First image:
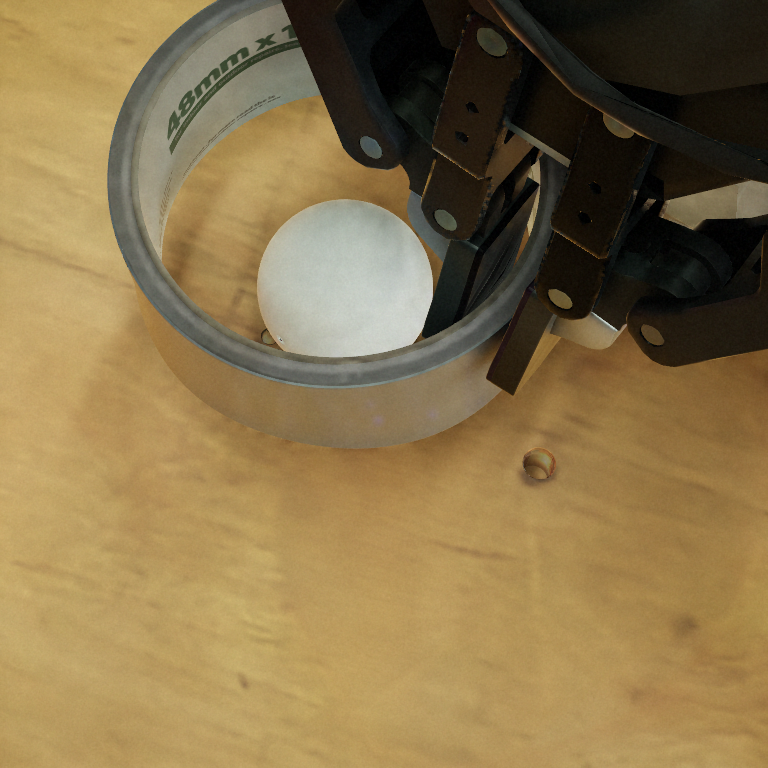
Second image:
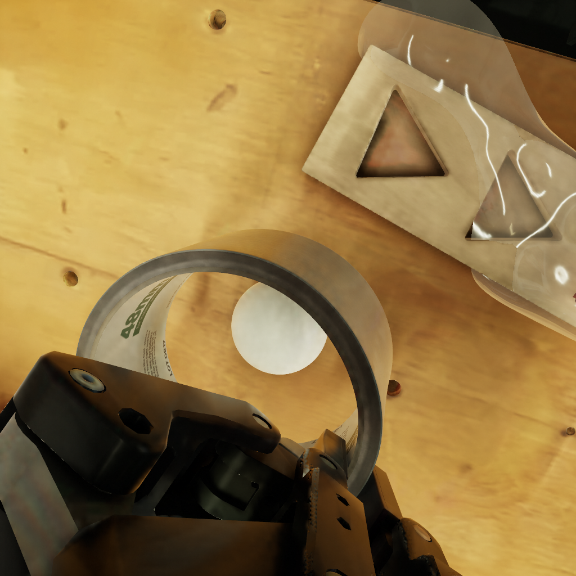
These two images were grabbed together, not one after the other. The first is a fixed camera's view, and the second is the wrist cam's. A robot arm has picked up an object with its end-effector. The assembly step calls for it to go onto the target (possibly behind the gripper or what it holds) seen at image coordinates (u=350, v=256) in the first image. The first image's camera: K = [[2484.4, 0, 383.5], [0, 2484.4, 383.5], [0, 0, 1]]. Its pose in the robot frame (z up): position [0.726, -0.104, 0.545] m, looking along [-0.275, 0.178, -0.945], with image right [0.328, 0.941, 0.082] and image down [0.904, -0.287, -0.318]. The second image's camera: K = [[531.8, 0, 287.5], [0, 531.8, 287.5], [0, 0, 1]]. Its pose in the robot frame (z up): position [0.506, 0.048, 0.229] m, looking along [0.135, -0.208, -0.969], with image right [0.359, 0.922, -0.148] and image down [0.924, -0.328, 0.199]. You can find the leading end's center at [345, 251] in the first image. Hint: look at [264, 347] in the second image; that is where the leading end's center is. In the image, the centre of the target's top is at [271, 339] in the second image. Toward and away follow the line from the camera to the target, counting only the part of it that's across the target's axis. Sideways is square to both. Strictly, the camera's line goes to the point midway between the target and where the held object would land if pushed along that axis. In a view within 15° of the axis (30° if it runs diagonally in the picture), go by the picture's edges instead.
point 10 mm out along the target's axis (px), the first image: [354, 239]
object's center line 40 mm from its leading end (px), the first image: [338, 181]
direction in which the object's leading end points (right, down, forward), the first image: [0.02, 0.30, 0.95]
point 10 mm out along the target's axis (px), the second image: [266, 347]
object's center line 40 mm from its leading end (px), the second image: [225, 390]
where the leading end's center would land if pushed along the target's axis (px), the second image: [267, 342]
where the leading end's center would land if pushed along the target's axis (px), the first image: [344, 261]

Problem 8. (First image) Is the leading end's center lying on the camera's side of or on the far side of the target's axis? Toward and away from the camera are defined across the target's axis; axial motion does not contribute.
camera's side

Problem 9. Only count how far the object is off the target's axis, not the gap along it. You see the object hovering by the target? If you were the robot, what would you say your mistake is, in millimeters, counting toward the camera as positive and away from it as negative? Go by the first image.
+1 mm

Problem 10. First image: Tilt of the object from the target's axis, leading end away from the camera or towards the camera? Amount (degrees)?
away, 2 degrees

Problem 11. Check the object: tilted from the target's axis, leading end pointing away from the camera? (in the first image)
yes

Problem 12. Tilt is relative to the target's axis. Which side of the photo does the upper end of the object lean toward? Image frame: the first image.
The left.

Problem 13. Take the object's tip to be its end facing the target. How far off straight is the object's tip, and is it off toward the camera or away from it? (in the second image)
4°, toward the camera
